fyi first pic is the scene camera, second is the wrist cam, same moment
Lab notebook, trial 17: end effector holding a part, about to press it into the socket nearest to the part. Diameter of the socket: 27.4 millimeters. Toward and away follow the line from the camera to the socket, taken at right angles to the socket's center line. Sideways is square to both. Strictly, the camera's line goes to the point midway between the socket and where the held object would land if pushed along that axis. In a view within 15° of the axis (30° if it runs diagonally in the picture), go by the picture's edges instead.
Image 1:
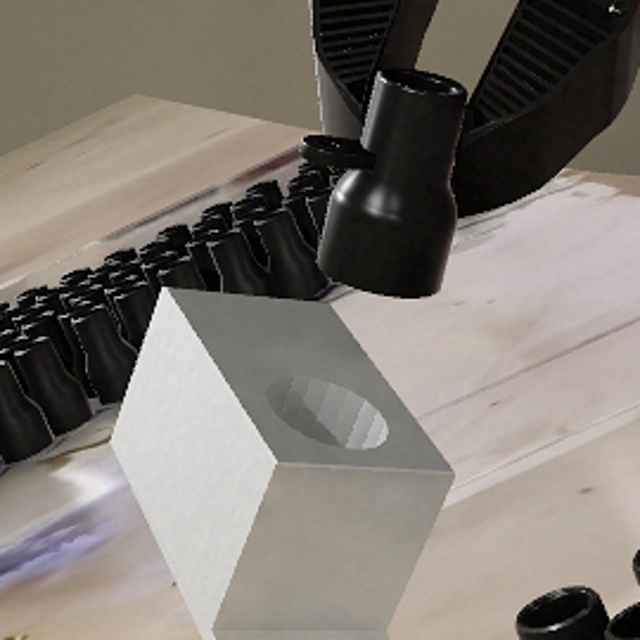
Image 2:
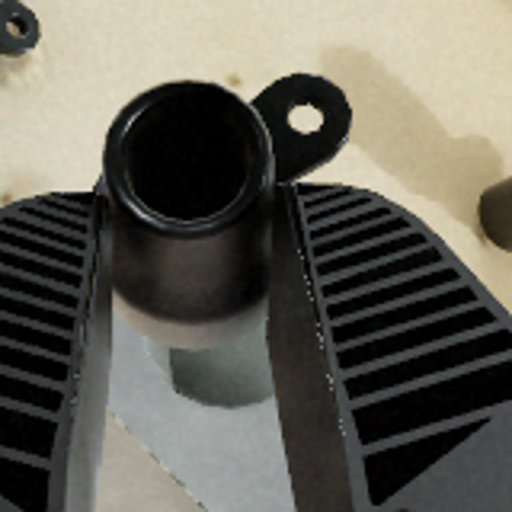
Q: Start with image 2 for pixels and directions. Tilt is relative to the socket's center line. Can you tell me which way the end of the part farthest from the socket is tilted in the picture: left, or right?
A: Right

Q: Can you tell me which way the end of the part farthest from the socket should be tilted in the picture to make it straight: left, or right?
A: Left

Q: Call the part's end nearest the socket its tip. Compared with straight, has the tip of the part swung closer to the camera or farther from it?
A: farther
